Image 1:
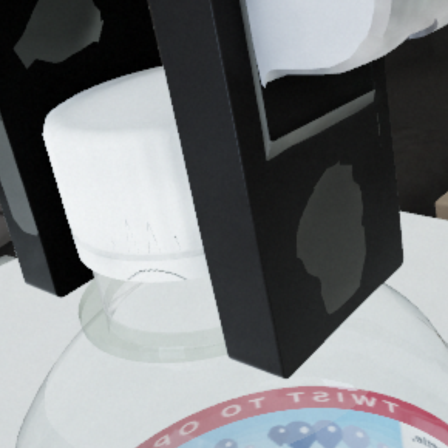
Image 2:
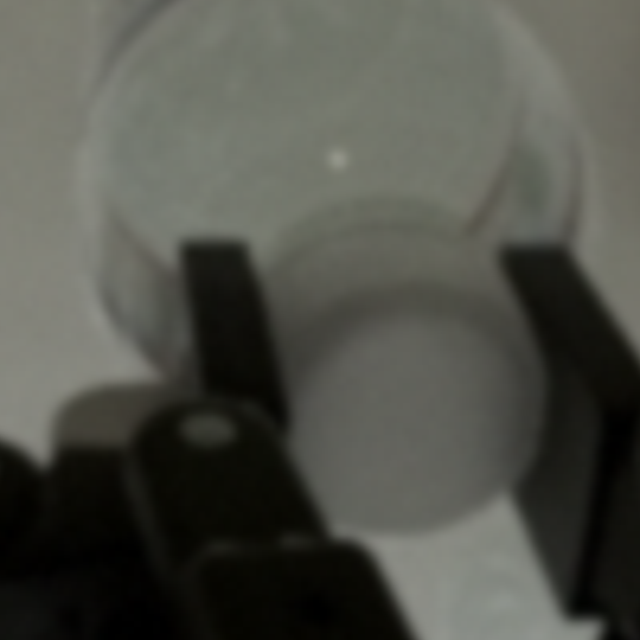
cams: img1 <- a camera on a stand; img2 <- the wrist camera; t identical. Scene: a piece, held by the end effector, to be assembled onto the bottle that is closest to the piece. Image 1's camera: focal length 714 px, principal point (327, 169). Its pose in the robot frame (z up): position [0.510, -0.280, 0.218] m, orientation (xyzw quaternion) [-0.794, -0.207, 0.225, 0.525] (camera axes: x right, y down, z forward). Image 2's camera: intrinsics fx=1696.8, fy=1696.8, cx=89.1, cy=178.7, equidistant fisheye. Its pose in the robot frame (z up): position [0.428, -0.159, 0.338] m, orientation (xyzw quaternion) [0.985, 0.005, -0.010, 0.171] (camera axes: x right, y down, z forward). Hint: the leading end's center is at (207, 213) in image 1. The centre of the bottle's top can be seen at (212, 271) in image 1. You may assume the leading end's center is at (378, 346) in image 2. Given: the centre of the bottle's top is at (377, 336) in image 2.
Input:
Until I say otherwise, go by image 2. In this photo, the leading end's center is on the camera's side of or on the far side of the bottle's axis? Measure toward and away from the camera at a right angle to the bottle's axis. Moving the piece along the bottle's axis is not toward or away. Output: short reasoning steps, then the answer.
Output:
Image 2: leading end at (378, 346), bottle at (377, 336)
Image 1: leading end at (207, 213), bottle at (212, 271)
Let g be the gap along the axis, d the offset away from image 2's camera, and s the offset to the right in image 2
s ≈ -0.2 mm
In image 2 it looks 0.9 mm out along the axis: 0.44 g + 0.9 d = 0.9
In image 1 it looks 6.4 mm out along the axis: 0.9 g - 0.39 d - 0.22 s = 6.4
Solving: g = 6.2 mm, d = -2.0 mm
So: camera's side
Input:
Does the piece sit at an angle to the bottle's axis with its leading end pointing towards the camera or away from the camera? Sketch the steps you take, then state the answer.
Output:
If it were straight, the piece would be seen about 27° from end-on
It's seen about 29° from end-on
Its back end leans 29 - 27 = 2° away from the camera, so its leading end points towards the camera
So: towards
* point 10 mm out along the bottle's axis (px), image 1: (194, 189)
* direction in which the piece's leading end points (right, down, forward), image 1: [0.14, 0.91, 0.38]
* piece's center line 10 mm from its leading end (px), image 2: (394, 394)
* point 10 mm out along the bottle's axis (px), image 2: (391, 380)
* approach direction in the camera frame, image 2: [0.02, -0.34, 0.94]
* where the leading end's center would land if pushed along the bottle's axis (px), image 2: (370, 320)
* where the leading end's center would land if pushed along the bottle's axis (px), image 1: (218, 262)
